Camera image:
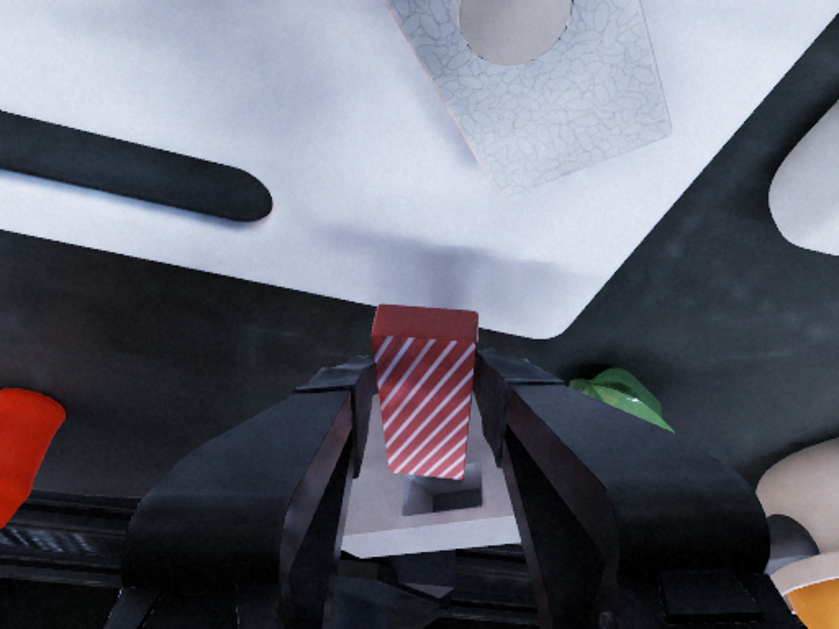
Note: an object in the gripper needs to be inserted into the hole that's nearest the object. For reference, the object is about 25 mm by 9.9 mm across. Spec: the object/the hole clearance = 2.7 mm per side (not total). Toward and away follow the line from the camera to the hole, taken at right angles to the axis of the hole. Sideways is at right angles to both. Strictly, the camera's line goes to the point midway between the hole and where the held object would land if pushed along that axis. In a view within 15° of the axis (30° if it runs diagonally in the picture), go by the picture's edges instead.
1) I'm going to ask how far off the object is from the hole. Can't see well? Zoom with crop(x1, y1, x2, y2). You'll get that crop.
crop(170, 239, 560, 629)
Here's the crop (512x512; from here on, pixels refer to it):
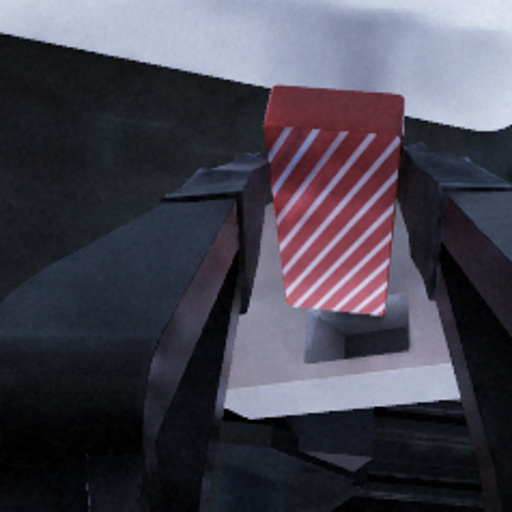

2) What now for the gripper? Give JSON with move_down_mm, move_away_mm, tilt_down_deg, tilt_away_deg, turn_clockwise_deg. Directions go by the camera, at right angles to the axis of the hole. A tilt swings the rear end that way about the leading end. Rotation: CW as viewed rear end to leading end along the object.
{"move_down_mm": 4.2, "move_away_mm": -3.8, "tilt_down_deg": 19, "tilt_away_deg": 20, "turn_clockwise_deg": -3}

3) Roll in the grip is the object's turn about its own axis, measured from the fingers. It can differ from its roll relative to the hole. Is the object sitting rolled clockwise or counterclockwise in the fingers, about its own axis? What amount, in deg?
Clockwise, 7°

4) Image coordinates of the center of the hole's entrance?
(355, 328)

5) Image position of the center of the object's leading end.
(337, 293)

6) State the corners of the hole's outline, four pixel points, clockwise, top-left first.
(307, 308), (408, 292), (410, 351), (303, 364)

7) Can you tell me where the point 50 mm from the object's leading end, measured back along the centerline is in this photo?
(335, 187)

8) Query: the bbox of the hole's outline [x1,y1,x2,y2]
[303, 292, 410, 364]

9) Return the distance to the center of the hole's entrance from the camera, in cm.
20.7 cm

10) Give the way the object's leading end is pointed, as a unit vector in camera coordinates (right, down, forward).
[0.02, 0.64, 0.77]

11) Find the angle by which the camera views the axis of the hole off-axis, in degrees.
33°

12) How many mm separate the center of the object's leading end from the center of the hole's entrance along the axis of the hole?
10.4 mm

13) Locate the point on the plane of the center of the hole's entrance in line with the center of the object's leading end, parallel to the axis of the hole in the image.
(355, 307)

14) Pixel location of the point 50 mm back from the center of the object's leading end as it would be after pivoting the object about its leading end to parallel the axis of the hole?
(226, 208)
